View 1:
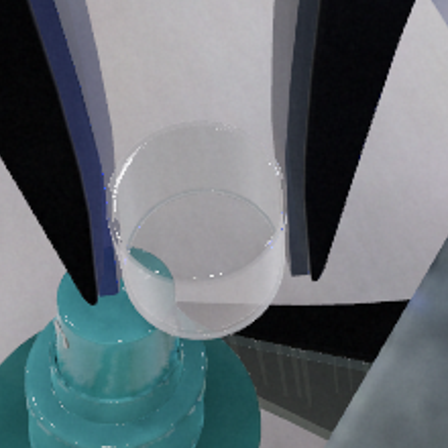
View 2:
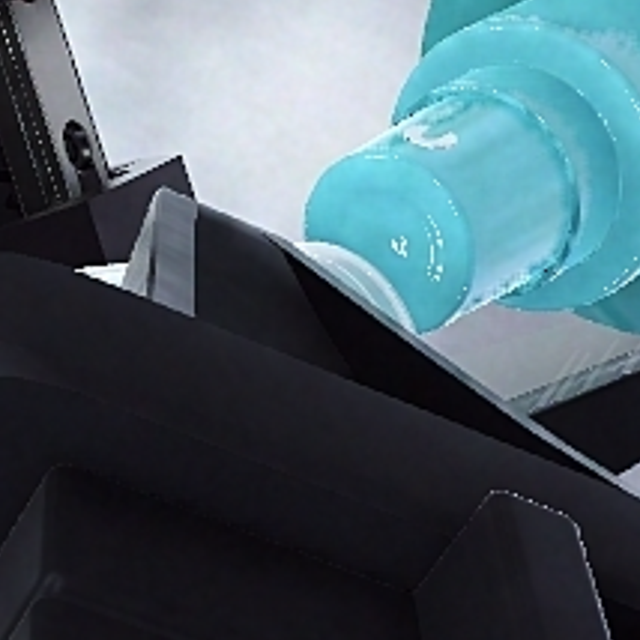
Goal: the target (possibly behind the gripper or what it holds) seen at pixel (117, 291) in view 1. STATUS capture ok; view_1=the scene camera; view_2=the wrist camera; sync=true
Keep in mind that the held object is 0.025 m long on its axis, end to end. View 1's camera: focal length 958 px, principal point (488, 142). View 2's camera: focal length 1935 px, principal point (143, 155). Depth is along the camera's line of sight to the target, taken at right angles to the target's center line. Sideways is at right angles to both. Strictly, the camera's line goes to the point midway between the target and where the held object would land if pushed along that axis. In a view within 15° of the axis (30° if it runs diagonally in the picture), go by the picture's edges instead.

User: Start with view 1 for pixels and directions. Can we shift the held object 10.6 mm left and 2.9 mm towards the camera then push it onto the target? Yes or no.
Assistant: No. Tilt the held object's tail end 5° right and 15° away from the camera, pivoting on its leading end. Then make that move, and slide it straight on.
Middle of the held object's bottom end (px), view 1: (205, 262)
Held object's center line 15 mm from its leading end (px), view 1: (201, 226)
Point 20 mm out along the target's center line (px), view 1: (117, 205)
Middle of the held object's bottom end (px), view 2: (315, 377)
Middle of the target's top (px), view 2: (383, 246)
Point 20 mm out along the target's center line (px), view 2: (233, 335)
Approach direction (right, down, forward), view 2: [0.59, -0.26, 0.76]
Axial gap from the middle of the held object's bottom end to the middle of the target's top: 3.1 mm
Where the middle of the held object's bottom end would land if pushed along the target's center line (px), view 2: (337, 363)
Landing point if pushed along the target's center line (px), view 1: (203, 274)
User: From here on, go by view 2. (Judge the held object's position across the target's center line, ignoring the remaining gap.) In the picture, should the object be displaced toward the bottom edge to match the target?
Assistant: No
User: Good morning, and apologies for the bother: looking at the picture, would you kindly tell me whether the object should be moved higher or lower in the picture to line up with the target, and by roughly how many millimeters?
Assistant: Higher, by 5.6 mm
